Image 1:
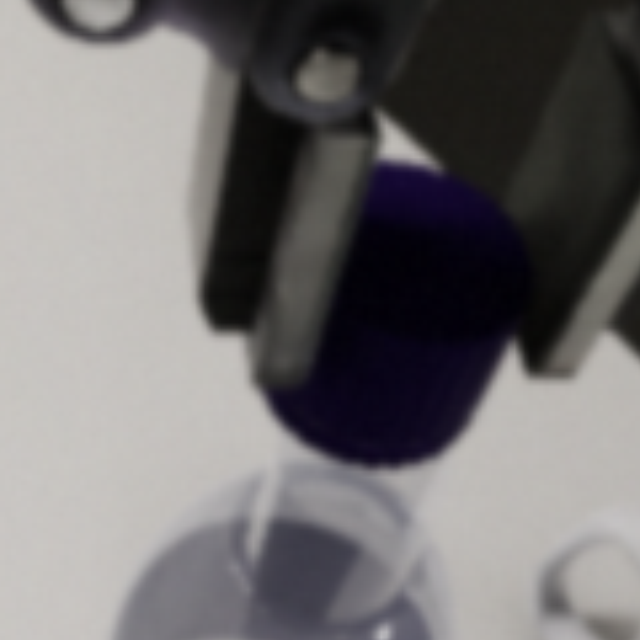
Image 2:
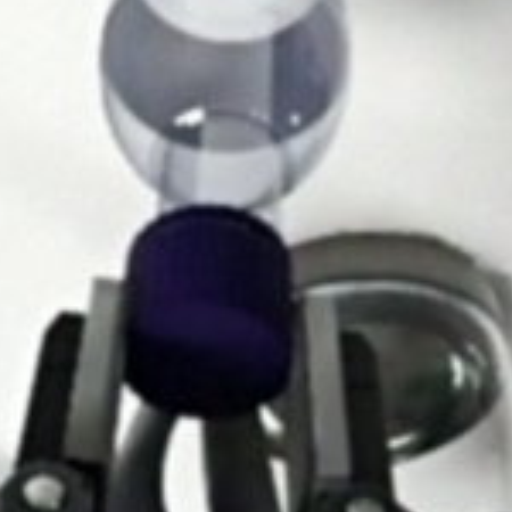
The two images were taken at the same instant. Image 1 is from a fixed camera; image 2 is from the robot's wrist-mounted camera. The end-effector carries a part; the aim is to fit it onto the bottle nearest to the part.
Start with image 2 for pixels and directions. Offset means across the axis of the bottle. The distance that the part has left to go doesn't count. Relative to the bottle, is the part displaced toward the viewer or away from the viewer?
Toward the viewer

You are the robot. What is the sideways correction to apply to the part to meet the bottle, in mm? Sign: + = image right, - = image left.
+2 mm

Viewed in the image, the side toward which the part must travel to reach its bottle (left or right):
Right
